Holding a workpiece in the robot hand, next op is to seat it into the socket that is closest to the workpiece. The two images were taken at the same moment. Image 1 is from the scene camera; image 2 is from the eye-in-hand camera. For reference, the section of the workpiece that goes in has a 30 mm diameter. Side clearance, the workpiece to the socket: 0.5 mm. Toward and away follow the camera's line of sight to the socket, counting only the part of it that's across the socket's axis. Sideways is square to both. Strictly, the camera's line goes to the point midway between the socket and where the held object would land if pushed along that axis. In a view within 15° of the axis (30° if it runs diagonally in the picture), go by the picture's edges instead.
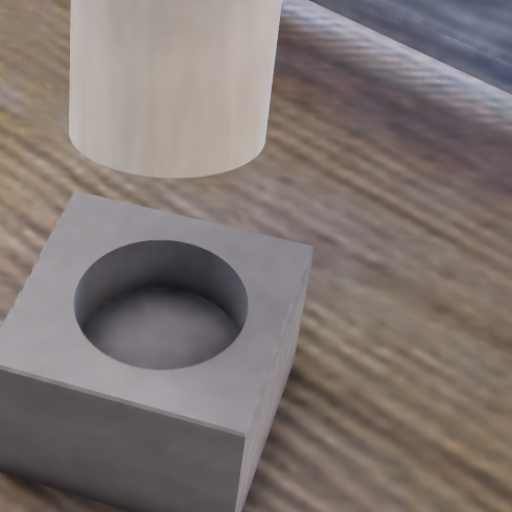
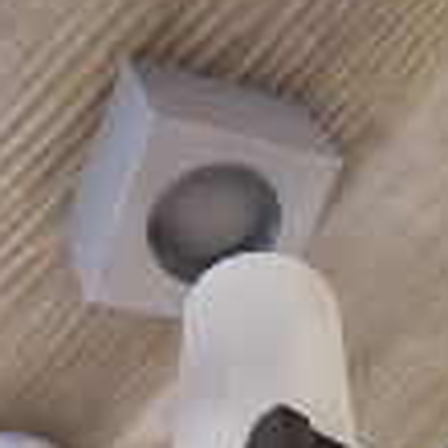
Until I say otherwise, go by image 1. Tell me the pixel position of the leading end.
[166, 133]
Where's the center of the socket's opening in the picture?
[160, 302]
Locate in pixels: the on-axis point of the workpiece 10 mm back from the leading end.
[170, 71]
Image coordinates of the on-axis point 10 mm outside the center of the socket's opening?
[162, 263]
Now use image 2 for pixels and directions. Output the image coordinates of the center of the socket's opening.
[215, 226]
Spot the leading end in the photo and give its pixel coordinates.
[261, 319]
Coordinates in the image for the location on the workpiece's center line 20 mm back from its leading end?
[263, 375]
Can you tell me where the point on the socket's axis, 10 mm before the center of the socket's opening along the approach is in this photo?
[226, 248]
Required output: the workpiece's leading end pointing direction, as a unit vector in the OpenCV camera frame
[-0.07, -0.33, 0.94]
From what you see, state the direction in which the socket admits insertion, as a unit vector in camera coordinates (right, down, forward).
[-0.33, -0.37, 0.87]
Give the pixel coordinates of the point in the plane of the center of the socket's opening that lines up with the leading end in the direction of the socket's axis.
[213, 226]
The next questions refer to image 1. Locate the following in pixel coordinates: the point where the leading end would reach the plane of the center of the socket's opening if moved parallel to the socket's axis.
[160, 300]
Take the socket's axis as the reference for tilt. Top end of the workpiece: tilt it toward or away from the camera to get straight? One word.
toward
